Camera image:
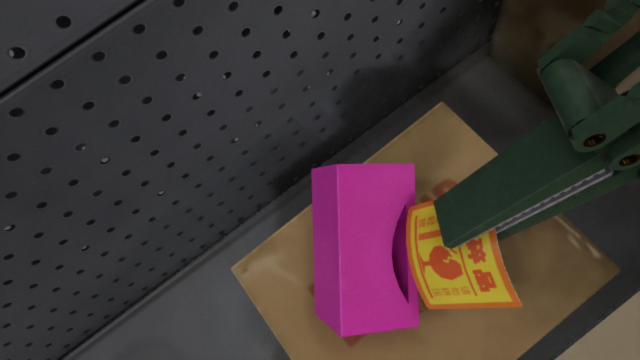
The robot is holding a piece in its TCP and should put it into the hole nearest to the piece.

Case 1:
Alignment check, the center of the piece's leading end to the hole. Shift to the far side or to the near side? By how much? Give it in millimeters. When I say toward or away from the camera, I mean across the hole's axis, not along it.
far side, 0.5 mm
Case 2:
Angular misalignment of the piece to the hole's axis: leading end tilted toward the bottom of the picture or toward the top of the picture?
down
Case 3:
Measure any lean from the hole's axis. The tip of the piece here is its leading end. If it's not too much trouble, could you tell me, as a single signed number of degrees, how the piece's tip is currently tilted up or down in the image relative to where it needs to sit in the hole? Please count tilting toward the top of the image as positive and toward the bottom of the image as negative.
-17°
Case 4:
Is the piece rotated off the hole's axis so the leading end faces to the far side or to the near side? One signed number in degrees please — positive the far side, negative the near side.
-12
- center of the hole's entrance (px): (399, 254)
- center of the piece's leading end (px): (413, 257)
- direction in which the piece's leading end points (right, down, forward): [-0.54, 0.25, 0.80]
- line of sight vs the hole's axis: 29°
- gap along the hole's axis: 15.7 mm
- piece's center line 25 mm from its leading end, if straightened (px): (441, 265)
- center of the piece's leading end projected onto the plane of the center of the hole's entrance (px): (398, 253)
